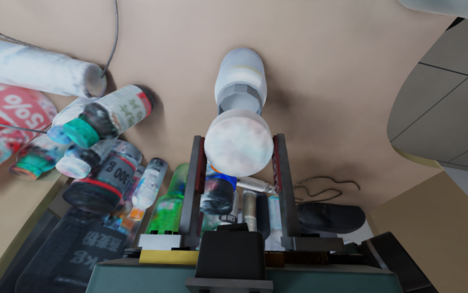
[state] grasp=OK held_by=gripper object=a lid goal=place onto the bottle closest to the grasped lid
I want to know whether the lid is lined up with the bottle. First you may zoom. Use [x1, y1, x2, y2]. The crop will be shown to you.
[180, 80, 290, 190]
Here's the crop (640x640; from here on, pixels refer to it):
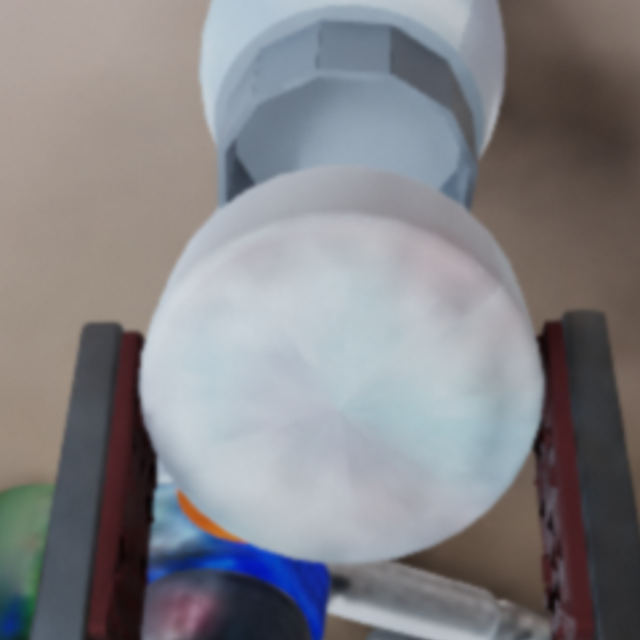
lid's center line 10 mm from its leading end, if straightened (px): (340, 388)
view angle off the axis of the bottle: 35°
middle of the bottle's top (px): (344, 188)
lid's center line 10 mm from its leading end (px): (341, 371)
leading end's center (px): (342, 338)
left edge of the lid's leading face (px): (164, 328)
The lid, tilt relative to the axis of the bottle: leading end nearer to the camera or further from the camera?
further
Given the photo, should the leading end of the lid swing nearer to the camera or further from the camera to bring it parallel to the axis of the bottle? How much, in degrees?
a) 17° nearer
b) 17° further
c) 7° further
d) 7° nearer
a
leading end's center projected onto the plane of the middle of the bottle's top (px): (351, 173)
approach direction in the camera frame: [0.06, -0.72, 0.69]
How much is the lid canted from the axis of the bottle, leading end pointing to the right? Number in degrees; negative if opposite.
0
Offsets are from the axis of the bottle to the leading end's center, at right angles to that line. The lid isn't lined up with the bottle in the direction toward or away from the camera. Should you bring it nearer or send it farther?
Farther
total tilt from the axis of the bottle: 17°
